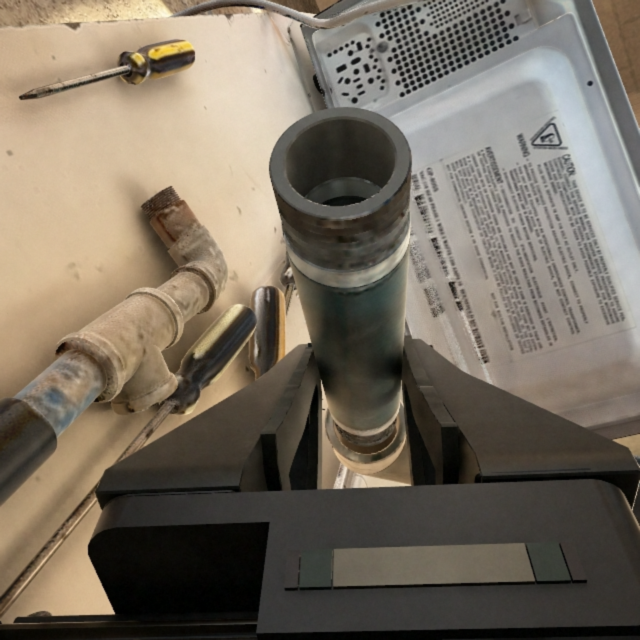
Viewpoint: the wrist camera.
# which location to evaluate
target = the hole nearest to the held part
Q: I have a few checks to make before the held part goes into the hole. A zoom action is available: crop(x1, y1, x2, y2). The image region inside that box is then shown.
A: crop(300, 290, 500, 490)
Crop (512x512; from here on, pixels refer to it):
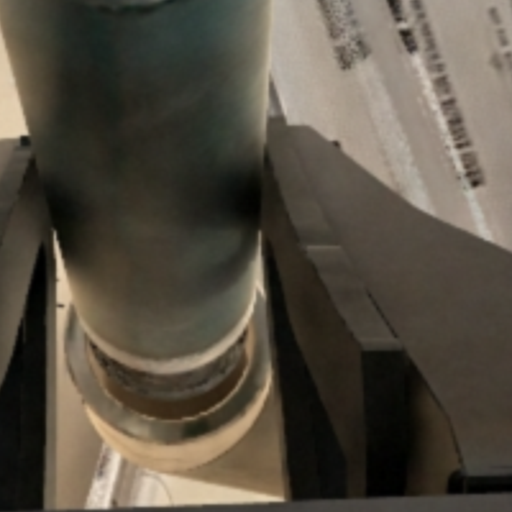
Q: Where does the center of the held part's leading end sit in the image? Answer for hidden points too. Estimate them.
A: [167, 321]
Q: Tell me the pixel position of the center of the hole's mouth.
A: [169, 336]
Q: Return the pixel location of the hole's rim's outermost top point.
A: [167, 255]
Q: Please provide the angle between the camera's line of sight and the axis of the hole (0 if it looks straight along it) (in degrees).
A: 11.4°
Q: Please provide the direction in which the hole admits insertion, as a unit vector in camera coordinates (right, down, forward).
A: [0.10, 0.35, 0.93]
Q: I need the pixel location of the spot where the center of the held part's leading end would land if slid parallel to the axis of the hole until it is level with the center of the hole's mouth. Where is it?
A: [169, 335]
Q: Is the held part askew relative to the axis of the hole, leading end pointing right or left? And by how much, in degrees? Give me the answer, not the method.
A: 0.0°
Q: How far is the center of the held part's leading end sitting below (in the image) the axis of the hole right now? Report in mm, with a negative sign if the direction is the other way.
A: -0.1
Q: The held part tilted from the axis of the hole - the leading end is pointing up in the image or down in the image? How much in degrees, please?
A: down, 5.4°
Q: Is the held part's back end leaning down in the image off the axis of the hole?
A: no
